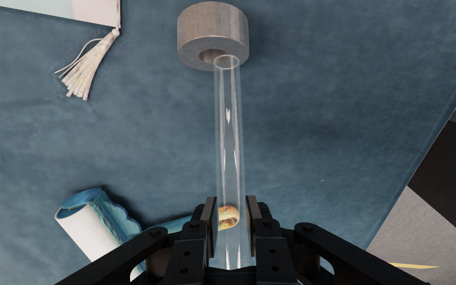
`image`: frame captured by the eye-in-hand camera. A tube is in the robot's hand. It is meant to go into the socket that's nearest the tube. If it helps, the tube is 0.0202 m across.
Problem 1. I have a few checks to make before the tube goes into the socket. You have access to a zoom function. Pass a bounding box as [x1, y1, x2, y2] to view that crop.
[160, 50, 290, 180]
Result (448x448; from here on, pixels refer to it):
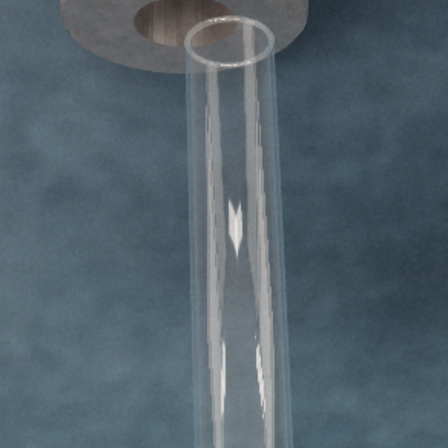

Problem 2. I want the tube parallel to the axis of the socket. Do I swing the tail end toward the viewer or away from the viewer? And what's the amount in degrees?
6 deg away

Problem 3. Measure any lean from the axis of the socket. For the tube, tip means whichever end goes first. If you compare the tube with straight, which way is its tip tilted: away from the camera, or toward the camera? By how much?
Away from the camera, 6 degrees

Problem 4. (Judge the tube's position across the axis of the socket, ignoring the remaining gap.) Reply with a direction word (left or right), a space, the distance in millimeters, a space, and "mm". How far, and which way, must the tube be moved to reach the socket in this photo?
left 9.7 mm

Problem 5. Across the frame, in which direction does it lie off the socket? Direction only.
right

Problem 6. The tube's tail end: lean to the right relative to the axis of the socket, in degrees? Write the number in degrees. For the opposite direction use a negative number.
0

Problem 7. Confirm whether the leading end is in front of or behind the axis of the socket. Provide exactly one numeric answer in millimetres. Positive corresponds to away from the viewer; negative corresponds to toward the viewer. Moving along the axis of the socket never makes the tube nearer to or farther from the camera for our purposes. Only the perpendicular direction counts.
+1.3
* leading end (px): (229, 40)
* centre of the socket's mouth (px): (185, 23)
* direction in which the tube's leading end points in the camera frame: [-0.03, -0.98, 0.19]
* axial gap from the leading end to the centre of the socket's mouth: 3.6 mm
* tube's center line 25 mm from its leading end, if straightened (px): (232, 148)
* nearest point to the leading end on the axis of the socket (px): (186, 38)
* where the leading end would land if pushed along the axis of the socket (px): (228, 25)
